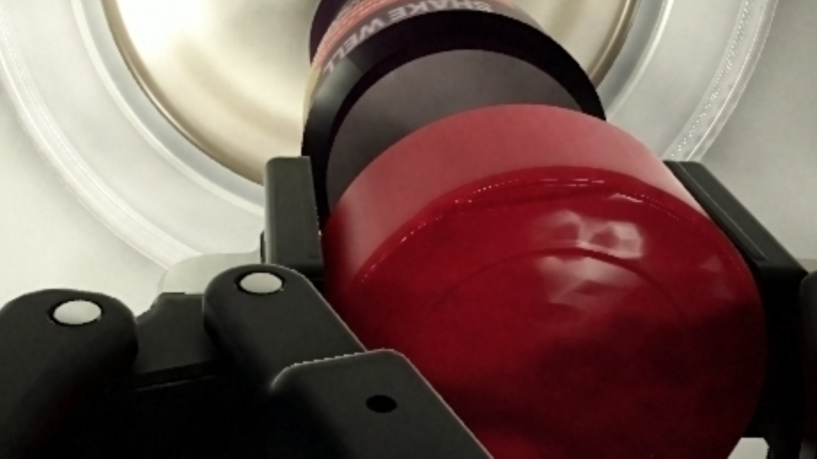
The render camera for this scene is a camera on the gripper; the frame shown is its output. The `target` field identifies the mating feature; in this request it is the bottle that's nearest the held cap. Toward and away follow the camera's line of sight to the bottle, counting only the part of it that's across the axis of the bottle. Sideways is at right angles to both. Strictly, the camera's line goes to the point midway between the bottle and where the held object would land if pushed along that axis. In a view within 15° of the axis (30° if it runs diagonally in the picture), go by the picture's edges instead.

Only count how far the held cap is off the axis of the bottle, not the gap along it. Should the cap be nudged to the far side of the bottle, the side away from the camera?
No
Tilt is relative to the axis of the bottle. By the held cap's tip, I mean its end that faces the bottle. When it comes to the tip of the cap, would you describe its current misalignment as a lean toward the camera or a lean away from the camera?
Toward
